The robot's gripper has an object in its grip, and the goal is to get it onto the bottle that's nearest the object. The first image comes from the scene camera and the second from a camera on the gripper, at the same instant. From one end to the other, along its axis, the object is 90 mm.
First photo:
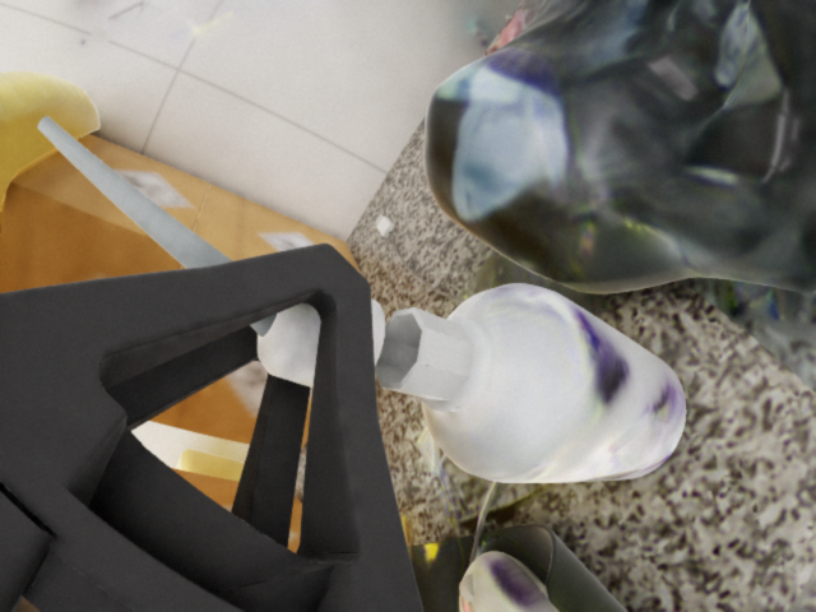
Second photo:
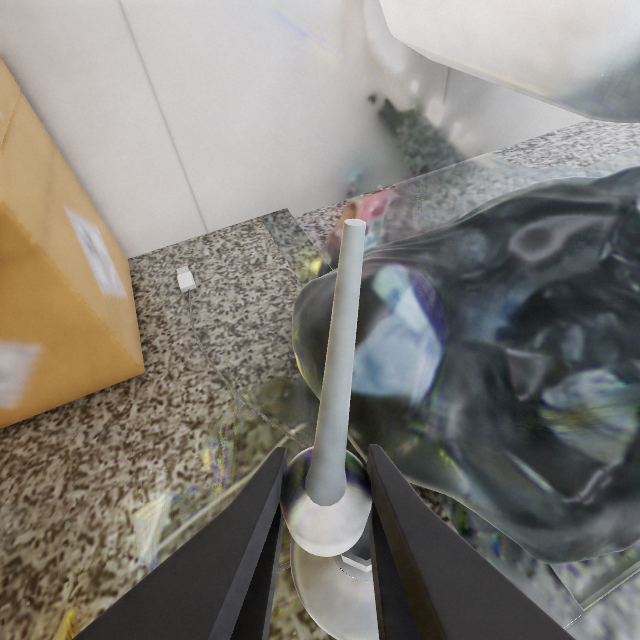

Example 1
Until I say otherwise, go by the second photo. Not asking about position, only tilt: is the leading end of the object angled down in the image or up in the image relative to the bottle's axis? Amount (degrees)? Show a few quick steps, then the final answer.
Leading end at (326, 508)
50 mm back along its center line: (325, 442)
If it were straight, that would be at (308, 445)
The difference has a component of 3.1 px up in the image
At about 4.89 px/mm, that's 3.1 / 4.89 = 0.6 mm
Its back end leans asin(0.6 / 50) = 1° that way, so its leading end points down in the image
Answer: Down, 1°
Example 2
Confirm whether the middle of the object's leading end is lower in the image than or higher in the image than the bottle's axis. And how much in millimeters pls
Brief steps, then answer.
Leading end at (326, 508), bottle at (363, 527)
Gap along the axis ≈ 4.9 mm
Pushed straight on, it lands at (327, 512)
Its miss has a component of 16.0 px up in the image
Scale that way ≈ 3.6 px/mm
Offset = 16.0 / 3.6 = 4.4 mm
Answer: Higher, 4.4 mm
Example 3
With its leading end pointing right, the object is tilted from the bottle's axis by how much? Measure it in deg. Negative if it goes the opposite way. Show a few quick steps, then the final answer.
Leading end at (326, 508)
50 mm back along its center line: (325, 442)
If it were straight, that would be at (308, 445)
The difference has a component of 17.1 px right
At about 4.95 px/mm, that's 17.1 / 4.95 = 3.5 mm
Its back end leans asin(3.5 / 50) = 4° that way, so its leading end points left
Answer: -4
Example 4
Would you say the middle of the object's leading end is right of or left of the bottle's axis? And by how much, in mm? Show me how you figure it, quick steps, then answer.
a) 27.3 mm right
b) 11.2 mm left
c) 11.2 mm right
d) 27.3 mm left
Leading end at (326, 508), bottle at (363, 527)
Gap along the axis ≈ 4.9 mm
Pushed straight on, it lands at (327, 512)
Its miss has a component of 36.2 px left
Scale that way ≈ 3.22 px/mm
Offset = 36.2 / 3.22 = 11.2 mm
Answer: b
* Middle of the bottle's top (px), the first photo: (397, 348)
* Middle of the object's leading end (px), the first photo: (353, 346)
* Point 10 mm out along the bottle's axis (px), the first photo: (360, 336)
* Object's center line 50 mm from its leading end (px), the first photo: (154, 266)
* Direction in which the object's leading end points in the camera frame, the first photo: [0.74, 0.35, 0.57]
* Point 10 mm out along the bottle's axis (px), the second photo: (364, 520)
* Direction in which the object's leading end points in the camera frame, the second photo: [0.01, 0.66, 0.75]
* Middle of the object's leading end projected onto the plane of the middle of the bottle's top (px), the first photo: (369, 351)
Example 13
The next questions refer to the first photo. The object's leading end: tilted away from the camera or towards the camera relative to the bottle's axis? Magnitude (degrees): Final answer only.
Away, 3°
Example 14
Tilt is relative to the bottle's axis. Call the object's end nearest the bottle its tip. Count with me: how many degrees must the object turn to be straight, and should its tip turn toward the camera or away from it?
3 degrees, toward the camera.
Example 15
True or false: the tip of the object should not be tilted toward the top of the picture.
False
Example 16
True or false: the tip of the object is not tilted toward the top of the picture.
True
